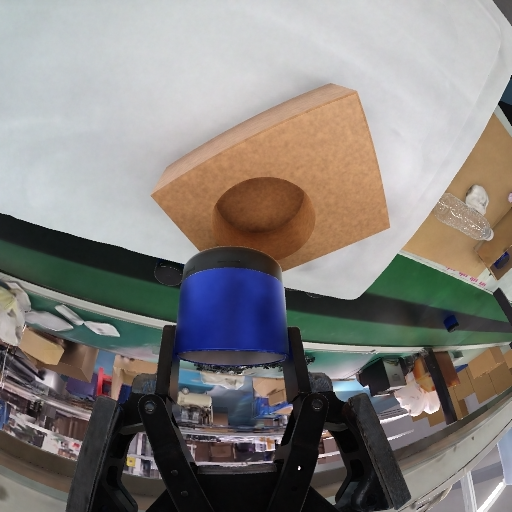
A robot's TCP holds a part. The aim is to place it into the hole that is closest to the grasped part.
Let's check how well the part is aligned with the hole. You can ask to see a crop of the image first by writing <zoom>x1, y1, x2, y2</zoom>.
<zoom>90, 90, 360, 360</zoom>
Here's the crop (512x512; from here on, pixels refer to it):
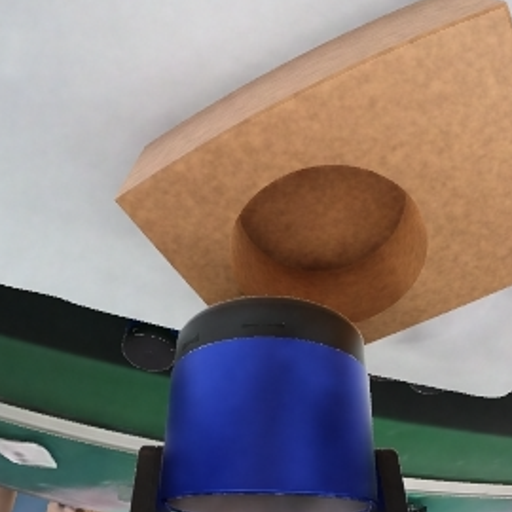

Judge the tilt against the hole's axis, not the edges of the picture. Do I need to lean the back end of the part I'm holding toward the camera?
Yes.

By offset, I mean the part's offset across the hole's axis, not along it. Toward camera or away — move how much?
21 mm toward the camera.

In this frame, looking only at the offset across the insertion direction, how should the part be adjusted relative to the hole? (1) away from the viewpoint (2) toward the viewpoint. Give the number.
2

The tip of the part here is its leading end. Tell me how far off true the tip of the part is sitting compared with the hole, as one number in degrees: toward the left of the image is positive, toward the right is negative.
-2.2°

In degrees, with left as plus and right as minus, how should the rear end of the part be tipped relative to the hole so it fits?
-2.2°
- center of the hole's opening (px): (329, 256)
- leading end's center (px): (270, 339)
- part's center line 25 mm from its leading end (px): (269, 413)
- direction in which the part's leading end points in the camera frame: [-0.03, -0.85, 0.53]
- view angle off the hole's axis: 36.5°
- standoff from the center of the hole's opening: 14 mm
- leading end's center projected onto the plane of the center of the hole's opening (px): (270, 310)
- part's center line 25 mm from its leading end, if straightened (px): (270, 403)
